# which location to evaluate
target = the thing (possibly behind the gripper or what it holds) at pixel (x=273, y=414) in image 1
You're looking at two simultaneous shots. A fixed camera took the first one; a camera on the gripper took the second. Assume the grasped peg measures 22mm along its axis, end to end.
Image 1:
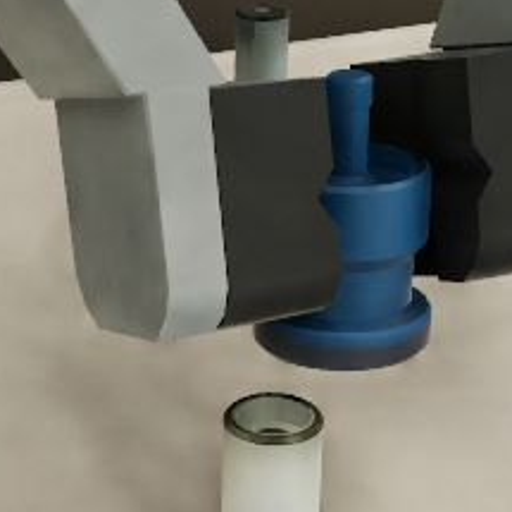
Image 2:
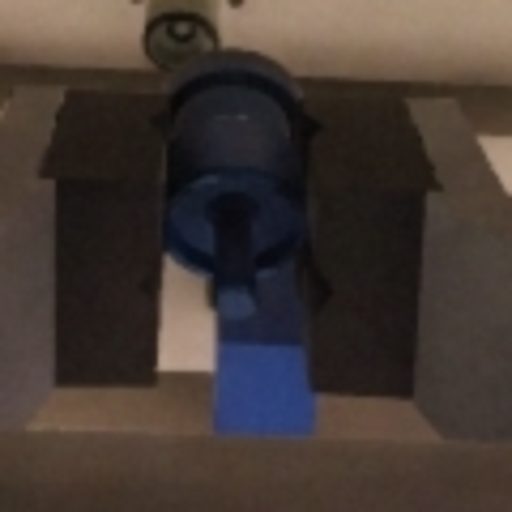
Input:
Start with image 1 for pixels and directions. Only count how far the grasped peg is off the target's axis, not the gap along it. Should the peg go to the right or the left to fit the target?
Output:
It should go to the left.

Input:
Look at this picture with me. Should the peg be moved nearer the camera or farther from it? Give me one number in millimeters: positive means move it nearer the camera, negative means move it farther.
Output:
+1.5 mm

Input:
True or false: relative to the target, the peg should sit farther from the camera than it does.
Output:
False

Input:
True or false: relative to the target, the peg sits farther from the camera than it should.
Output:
True

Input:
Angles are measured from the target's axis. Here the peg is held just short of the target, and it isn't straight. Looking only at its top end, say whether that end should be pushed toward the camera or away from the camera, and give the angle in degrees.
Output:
Toward the camera, 4.0°
